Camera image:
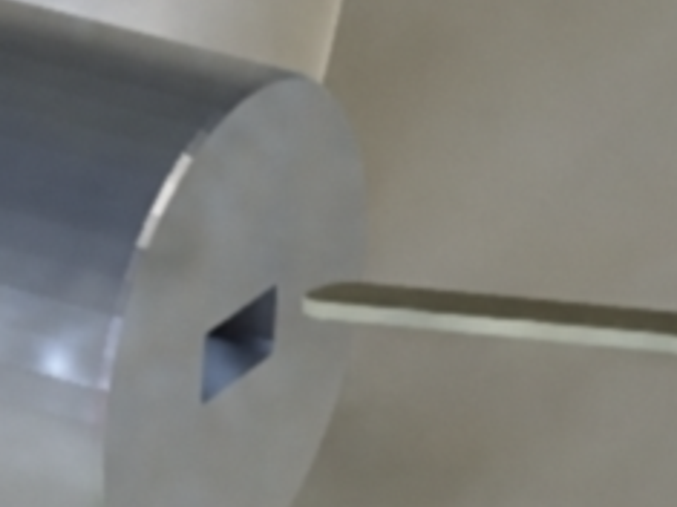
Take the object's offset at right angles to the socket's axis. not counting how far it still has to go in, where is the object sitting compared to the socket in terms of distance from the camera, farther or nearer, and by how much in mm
nearer, 2.9 mm
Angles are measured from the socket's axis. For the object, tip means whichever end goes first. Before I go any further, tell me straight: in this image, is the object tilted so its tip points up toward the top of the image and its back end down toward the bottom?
No
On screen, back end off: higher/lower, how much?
Higher, 9°
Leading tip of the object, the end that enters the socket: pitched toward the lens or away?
Away
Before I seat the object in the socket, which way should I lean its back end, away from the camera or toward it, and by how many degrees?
Away from the camera, by 6 degrees.
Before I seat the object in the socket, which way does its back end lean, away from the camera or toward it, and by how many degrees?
Toward the camera, by 6 degrees.
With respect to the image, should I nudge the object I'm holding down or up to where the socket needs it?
down
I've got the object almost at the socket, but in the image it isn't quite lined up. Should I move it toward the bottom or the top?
bottom
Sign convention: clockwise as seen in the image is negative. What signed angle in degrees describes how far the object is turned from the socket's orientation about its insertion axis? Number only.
-8
